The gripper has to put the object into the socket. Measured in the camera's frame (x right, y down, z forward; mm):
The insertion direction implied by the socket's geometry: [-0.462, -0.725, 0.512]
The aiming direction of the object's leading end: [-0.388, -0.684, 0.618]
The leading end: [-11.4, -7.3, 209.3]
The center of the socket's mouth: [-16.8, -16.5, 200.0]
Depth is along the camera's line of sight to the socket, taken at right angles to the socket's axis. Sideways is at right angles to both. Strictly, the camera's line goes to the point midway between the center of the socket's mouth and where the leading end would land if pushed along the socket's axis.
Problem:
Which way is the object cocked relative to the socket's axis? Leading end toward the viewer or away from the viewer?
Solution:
away
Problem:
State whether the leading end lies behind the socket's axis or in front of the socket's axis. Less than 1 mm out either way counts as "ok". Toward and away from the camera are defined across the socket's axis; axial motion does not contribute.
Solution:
behind
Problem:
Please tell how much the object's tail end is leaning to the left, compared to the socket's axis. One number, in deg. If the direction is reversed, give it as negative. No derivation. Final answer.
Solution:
3
